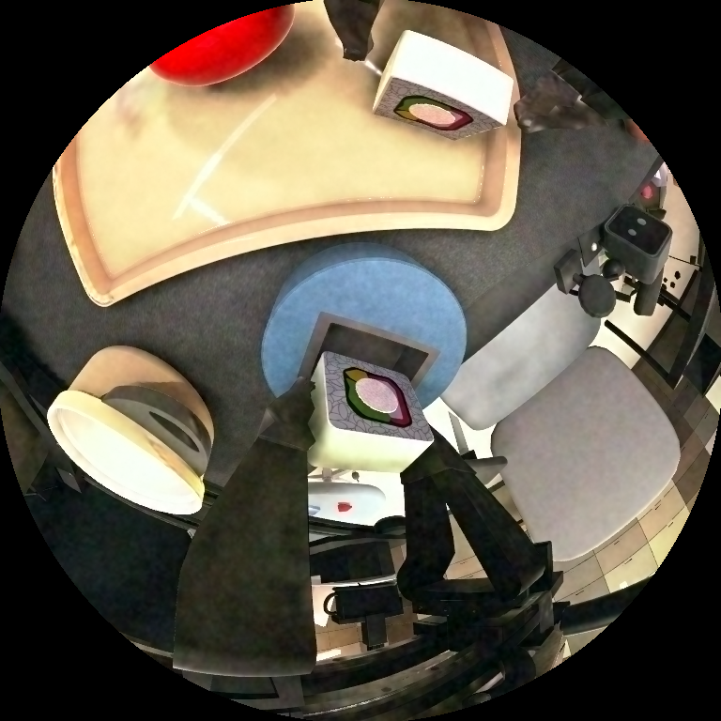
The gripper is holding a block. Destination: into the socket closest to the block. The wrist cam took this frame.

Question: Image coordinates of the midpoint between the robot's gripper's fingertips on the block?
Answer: (359, 402)
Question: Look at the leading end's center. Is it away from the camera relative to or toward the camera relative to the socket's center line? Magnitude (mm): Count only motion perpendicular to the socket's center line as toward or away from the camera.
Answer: Away, 4.7 mm
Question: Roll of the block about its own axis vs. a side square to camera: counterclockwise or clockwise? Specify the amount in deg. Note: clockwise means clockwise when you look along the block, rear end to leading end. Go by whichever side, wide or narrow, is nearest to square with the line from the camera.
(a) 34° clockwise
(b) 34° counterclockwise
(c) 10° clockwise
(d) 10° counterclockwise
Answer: a
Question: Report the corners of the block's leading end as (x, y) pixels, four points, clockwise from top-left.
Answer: (323, 349), (406, 373), (382, 407), (305, 390)
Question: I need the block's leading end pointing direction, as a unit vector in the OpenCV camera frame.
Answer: [-0.15, -0.59, 0.79]
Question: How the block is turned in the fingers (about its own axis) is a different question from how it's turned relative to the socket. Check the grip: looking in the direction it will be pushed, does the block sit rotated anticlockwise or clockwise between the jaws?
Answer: It sits rotated anticlockwise between the jaws.
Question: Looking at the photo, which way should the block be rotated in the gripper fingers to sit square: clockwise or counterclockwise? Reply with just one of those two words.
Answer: clockwise
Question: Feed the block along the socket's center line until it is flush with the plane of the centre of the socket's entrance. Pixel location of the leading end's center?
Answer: (355, 378)
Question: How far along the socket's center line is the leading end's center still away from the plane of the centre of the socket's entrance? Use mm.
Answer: 2.3 mm
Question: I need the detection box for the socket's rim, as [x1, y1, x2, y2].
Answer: [308, 321, 430, 398]
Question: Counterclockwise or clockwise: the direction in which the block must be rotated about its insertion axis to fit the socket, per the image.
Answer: counterclockwise
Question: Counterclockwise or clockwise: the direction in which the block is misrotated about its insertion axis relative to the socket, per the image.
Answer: clockwise
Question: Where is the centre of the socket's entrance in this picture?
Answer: (370, 365)
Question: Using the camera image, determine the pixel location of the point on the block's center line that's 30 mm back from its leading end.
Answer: (369, 442)
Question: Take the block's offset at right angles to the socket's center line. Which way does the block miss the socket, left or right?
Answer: left
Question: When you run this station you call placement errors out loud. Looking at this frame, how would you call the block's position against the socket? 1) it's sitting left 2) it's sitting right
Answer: 1
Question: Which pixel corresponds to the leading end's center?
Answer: (356, 382)
